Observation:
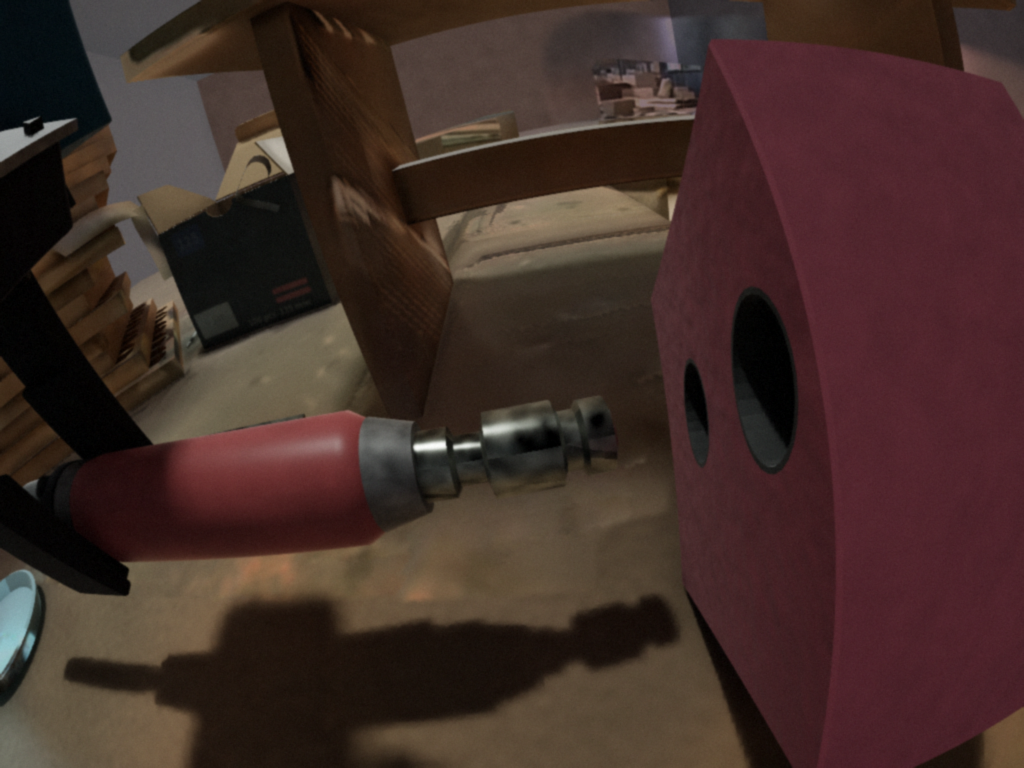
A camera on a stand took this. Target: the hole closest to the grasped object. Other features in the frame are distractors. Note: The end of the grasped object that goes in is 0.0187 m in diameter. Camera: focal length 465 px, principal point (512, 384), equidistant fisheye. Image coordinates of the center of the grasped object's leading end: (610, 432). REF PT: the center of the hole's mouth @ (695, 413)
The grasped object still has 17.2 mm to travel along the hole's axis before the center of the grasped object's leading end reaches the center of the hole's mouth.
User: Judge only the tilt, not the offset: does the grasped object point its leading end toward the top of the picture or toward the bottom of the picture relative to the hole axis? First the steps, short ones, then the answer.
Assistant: Leading end at (610, 432)
50 mm back along its center line: (360, 477)
If it were straight, that would be at (375, 454)
The difference has a component of 20.4 px toward the bottom of the picture
At about 4.8 px/mm, that's 20.4 / 4.8 = 4.2 mm
Its rear end leans asin(4.2 / 50) = 5° that way, so its leading end points toward the top of the picture
=> Up

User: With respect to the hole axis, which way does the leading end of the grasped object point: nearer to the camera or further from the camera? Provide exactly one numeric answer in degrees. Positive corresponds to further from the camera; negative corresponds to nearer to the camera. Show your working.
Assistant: If it were straight, the grasped object would be seen about 89° from end-on
It's seen about 77° from end-on
Its rear end leans 89 - 77 = 12° nearer to the camera, so its leading end points further from the camera
=> 12

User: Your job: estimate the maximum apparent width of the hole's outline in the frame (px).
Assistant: 102

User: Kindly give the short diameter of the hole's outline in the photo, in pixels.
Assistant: 21

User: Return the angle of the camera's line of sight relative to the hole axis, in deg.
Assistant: 78

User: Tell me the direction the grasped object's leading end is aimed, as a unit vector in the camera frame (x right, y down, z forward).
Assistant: [0.98, -0.18, 0.03]

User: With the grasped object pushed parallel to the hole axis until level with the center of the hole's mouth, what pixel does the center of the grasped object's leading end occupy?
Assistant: (696, 421)

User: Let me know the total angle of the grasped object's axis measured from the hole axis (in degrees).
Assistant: 13
